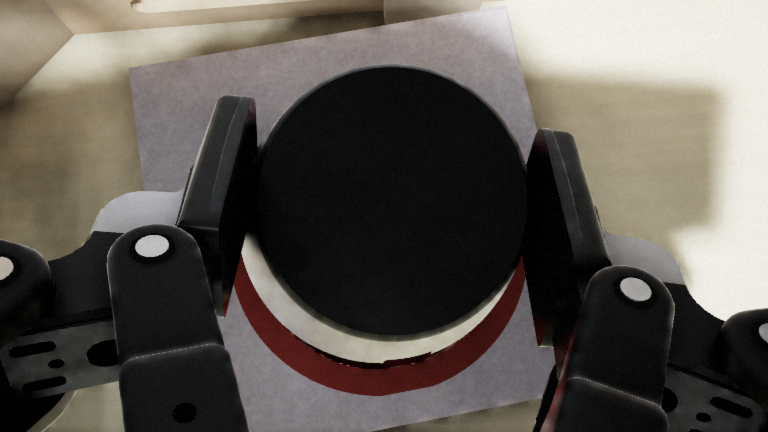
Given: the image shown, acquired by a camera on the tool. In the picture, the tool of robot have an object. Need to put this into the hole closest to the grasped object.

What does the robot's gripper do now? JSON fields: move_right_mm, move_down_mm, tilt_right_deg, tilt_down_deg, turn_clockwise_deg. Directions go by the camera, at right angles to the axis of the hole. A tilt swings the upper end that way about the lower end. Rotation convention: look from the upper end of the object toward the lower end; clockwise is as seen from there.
{"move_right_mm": 0.0, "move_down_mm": -0.7, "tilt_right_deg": -2, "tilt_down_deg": -6, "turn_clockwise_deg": 0}
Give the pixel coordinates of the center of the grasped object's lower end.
(381, 219)
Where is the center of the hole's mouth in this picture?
(379, 242)
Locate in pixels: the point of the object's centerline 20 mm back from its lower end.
(387, 209)
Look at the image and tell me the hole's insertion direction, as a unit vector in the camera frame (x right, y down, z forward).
[-0.02, 0.20, 0.98]
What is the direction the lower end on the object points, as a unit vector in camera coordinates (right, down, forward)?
[-0.06, 0.09, 0.99]
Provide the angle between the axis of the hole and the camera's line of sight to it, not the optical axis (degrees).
10
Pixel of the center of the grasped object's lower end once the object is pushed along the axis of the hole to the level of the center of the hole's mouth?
(379, 244)
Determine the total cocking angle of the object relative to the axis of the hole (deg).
7
